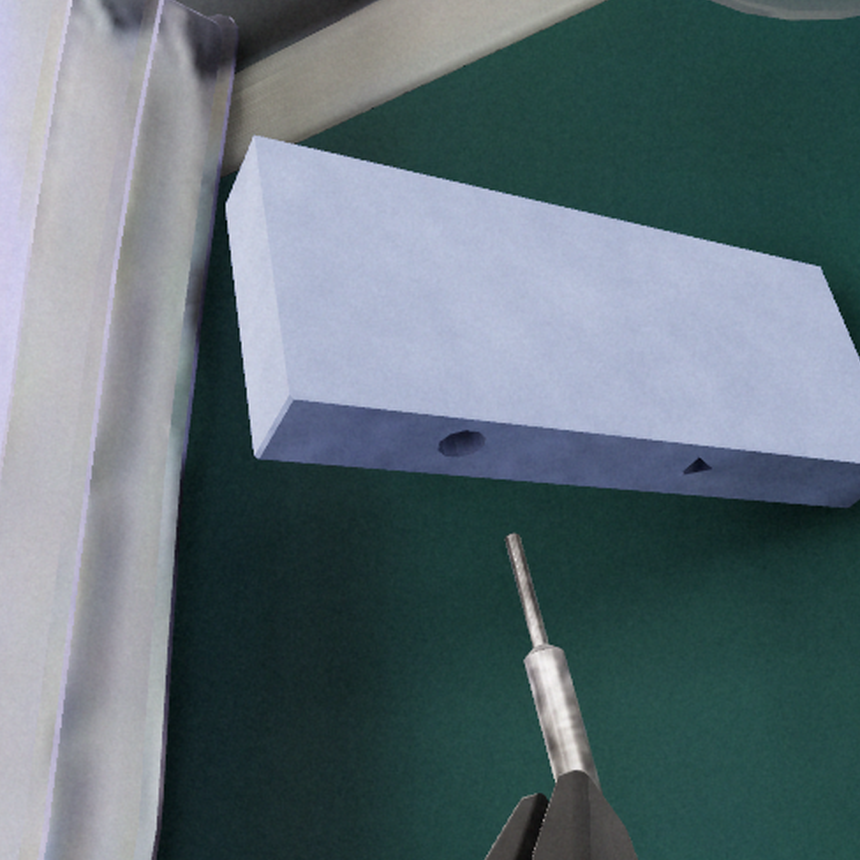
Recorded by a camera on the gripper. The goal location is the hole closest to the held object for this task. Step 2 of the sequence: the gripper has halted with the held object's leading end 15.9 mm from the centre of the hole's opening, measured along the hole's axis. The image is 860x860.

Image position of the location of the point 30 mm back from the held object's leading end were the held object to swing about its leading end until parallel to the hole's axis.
(555, 726)
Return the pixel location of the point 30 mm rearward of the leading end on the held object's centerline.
(563, 728)
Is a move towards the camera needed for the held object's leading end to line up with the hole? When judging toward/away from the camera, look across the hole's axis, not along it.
Yes
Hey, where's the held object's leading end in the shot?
(511, 534)
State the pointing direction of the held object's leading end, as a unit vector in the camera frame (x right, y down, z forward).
[-0.24, -0.90, 0.37]
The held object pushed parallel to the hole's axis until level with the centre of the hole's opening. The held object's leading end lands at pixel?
(490, 445)
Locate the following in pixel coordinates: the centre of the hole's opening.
(461, 444)
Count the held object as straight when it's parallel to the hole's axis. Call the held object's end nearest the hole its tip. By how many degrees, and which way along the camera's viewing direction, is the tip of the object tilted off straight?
5° toward the camera
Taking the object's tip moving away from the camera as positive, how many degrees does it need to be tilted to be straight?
5°
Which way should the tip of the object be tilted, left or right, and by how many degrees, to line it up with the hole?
Right, 2 degrees
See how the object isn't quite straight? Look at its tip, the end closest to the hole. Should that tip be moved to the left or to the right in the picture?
Right
